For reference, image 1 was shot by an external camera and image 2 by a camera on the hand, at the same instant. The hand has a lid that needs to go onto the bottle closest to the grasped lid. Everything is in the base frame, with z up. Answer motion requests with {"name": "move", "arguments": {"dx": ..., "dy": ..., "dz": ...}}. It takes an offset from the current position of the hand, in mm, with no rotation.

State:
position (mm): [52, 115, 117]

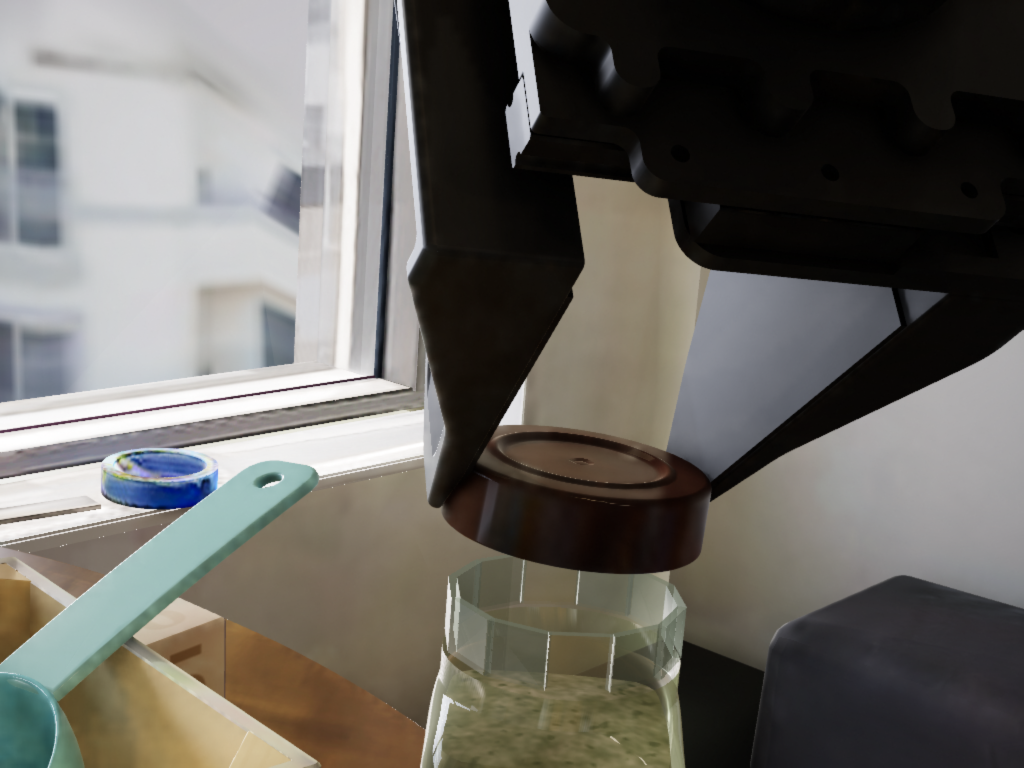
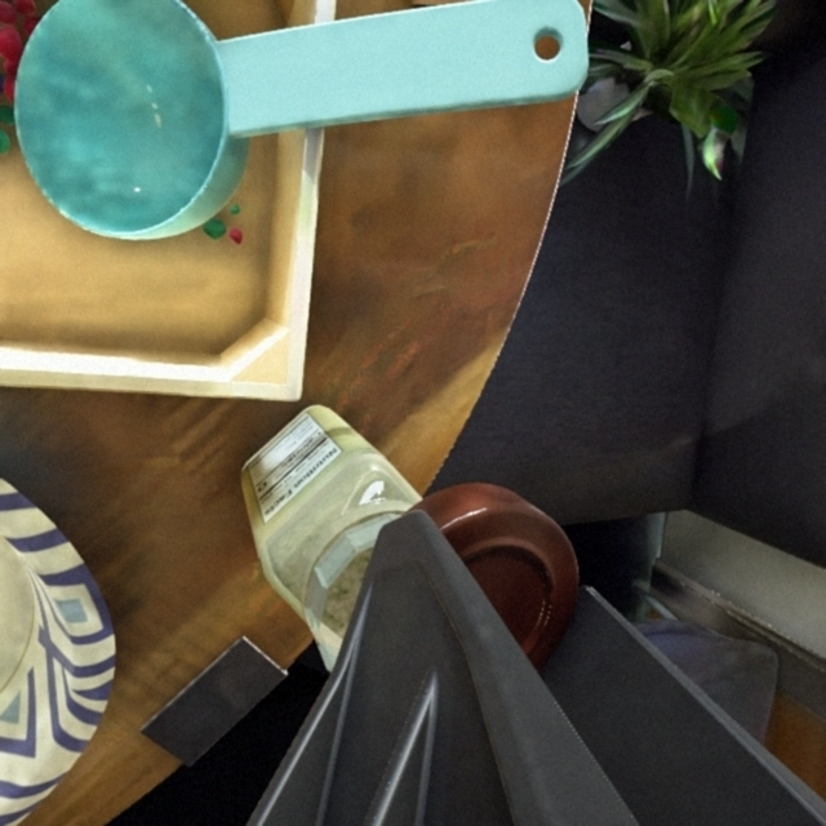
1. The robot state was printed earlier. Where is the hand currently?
[52, 115, 117]
